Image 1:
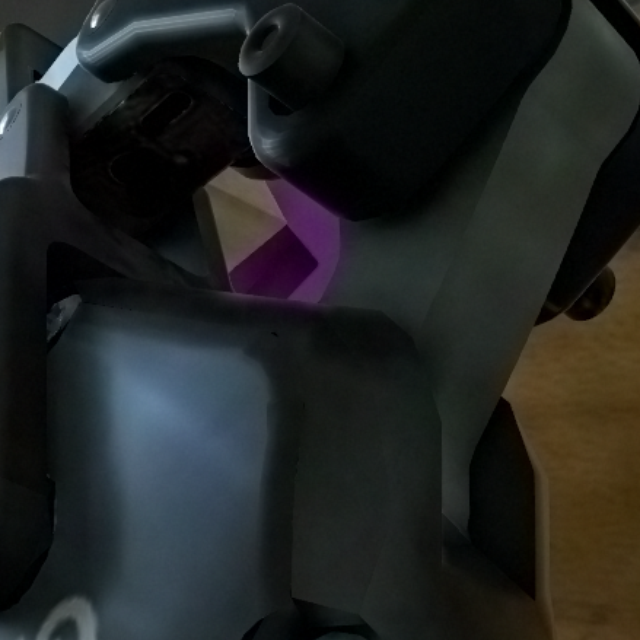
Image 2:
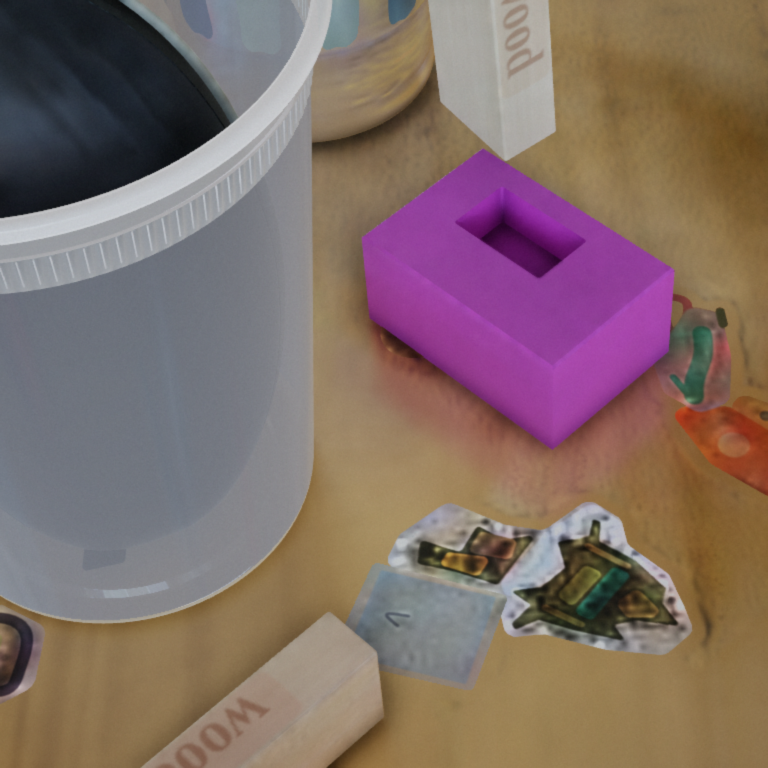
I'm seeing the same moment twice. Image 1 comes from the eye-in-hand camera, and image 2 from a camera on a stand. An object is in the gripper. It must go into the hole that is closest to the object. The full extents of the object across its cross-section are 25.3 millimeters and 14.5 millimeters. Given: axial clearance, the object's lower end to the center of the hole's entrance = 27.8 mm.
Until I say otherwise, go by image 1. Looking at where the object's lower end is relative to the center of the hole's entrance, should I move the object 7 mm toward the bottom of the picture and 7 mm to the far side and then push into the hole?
No. Tilt the object's back end 4 deg to the near side, pivoting on its leading end. Twist it 10 deg counterclockwise, as seen from its back end. Then make that move, and push it straight in.
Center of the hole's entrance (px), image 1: (261, 281)
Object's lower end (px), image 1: (230, 235)
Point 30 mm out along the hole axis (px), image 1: (187, 255)
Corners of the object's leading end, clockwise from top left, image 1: (177, 244), (261, 172), (289, 224), (199, 297)
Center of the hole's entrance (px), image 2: (520, 231)
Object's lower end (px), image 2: (497, 116)
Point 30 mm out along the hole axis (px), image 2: (518, 136)
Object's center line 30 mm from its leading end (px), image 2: (488, 18)
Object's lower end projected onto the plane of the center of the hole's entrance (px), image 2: (499, 204)
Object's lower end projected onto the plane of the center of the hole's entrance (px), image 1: (296, 261)

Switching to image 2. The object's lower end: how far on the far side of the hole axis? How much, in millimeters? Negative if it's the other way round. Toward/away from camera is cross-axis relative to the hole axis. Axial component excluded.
+9

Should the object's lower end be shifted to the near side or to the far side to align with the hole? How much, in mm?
Near side, 9 mm

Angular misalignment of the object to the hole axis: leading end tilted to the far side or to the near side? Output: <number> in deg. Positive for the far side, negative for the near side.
+3

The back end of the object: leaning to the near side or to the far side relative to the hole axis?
Near side
